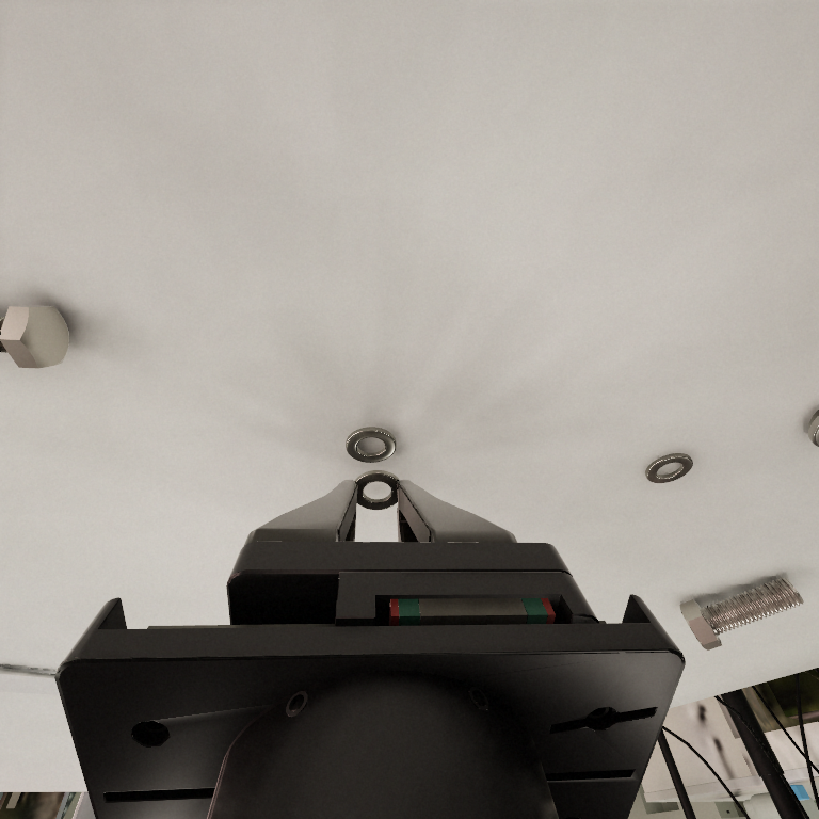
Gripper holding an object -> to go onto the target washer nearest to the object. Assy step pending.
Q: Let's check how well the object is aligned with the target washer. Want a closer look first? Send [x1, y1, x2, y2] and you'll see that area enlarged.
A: [300, 390, 440, 530]
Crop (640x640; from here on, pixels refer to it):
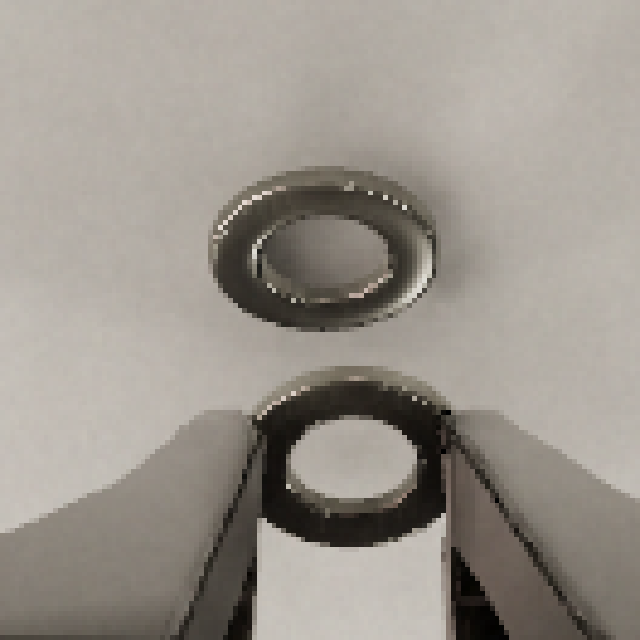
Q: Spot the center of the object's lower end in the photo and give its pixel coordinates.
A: (353, 452)
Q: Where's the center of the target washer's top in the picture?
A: (325, 262)
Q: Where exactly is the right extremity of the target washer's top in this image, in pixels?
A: (441, 259)
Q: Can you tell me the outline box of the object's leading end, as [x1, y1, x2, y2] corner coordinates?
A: [237, 364, 468, 534]
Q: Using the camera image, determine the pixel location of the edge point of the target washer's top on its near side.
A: (323, 183)
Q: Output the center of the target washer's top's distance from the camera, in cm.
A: 17.8 cm
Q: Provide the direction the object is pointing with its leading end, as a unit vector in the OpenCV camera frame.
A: [-0.06, -0.56, 0.82]
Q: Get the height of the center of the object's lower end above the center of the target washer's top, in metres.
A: 0.0115
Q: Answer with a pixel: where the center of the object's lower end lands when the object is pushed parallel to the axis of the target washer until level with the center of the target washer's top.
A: (351, 343)
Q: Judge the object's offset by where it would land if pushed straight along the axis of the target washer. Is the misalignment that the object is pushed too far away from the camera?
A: Yes
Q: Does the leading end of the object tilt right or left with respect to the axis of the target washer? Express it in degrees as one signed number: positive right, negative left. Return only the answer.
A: +1
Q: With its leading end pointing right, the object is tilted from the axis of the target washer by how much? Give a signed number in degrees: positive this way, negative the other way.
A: +1
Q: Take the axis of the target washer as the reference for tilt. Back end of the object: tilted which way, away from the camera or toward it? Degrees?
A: Toward the camera, 11°
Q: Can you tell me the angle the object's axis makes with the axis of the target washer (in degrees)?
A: 11
